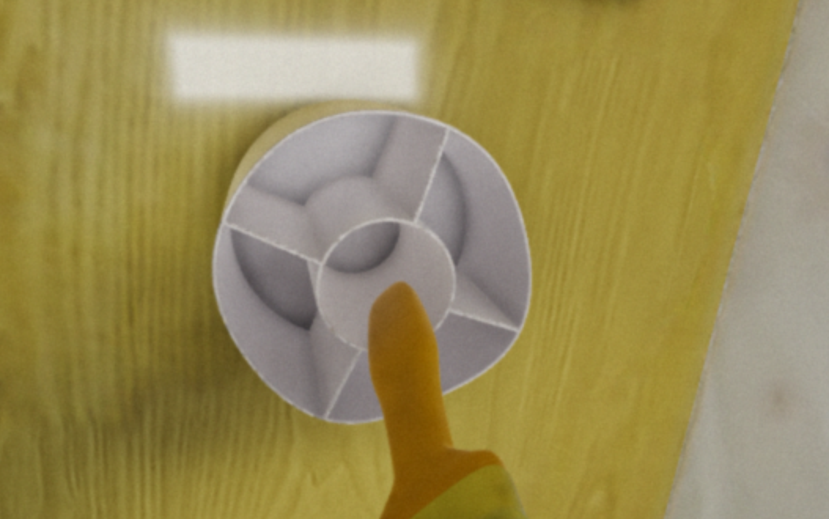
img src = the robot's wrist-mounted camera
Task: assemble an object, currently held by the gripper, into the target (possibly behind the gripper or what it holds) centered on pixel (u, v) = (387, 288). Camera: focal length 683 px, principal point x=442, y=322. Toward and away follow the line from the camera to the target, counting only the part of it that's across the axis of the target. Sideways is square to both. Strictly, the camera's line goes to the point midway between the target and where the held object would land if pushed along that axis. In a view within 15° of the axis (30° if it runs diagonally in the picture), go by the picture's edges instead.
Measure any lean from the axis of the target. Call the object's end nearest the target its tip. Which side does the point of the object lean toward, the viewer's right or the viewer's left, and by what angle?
The viewer's right, 7°

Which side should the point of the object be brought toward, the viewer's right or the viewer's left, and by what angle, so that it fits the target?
The viewer's left, 7°

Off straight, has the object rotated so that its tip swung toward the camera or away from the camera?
Toward the camera
